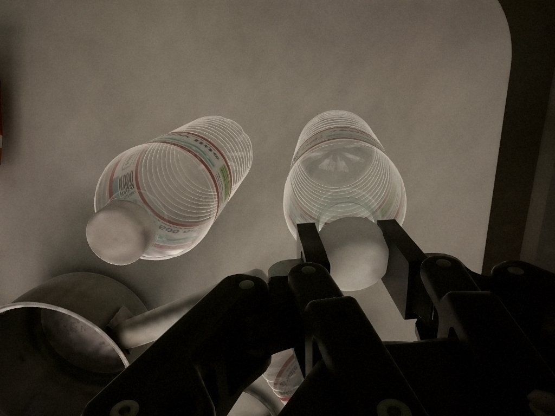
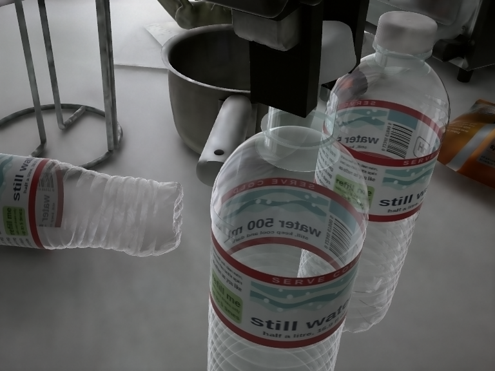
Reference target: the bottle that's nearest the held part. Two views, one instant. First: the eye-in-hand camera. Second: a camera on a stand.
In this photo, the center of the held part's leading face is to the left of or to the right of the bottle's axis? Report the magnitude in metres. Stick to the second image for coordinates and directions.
right, 0.0021 m
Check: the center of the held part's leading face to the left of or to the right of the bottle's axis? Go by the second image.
right
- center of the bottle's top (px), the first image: (346, 228)
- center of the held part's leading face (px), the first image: (348, 246)
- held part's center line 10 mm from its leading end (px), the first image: (353, 263)
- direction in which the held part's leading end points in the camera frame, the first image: [-0.06, -0.55, 0.83]
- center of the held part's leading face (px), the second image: (314, 67)
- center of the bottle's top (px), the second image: (300, 125)
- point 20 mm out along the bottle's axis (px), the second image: (307, 73)
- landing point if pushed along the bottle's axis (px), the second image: (306, 126)
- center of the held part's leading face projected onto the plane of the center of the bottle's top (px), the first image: (345, 224)
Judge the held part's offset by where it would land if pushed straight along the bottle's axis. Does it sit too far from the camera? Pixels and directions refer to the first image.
No.
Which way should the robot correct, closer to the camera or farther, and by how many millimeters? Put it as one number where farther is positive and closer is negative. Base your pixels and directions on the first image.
+2.1 mm
